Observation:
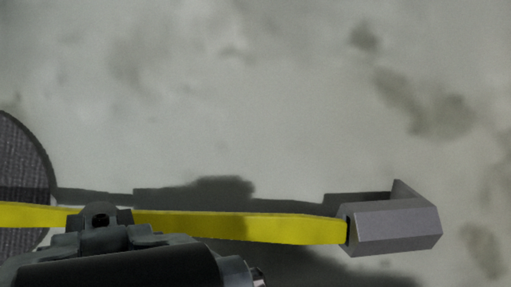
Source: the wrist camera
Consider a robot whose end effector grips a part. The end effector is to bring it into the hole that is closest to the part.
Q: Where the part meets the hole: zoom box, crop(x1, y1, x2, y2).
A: crop(270, 147, 410, 287)
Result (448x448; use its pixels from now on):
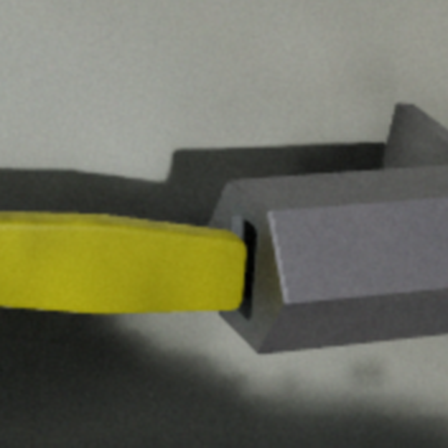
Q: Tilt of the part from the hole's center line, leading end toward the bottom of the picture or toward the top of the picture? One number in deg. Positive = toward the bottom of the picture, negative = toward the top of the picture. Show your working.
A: Leading end at (240, 270)
20 mm back along its center line: (99, 263)
If it were straight, that would be at (106, 282)
The difference has a component of 20.4 px toward the top of the picture
At about 7.48 px/mm, that's 20.4 / 7.48 = 2.7 mm
Its rear end leans asin(2.7 / 20) = 8° that way, so its leading end points toward the bottom of the picture
Final answer: 8
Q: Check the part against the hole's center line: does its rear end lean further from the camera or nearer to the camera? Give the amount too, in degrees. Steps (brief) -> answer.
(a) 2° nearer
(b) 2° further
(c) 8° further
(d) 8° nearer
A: If it were straight, the part would be seen about 64° from end-on
It's seen about 72° from end-on
Its rear end leans 72 - 64 = 8° further from the camera, so its leading end points nearer to the camera
Final answer: c
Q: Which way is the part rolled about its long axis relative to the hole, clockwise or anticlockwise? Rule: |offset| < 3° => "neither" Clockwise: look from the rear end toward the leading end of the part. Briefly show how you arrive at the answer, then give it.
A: Across its leading end, its midline runs from (236, 306) to (243, 235)
Matched to the hole, that would run from (235, 304) to (244, 236)
So it's rolled about 6° anticlockwise
Final answer: anticlockwise
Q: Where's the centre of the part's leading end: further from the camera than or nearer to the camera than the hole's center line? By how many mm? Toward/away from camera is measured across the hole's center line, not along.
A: 3.4 mm nearer
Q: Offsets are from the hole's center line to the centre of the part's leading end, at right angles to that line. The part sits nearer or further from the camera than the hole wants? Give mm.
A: Nearer, 3.4 mm.
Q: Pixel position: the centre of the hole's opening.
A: (241, 265)
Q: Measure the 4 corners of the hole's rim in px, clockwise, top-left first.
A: (233, 209), (257, 228), (250, 323), (226, 300)
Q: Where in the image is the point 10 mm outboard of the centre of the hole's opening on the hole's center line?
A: (177, 271)
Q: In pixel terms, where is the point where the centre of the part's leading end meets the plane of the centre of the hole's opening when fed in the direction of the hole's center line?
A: (253, 269)
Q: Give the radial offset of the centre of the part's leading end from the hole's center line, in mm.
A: 3.5
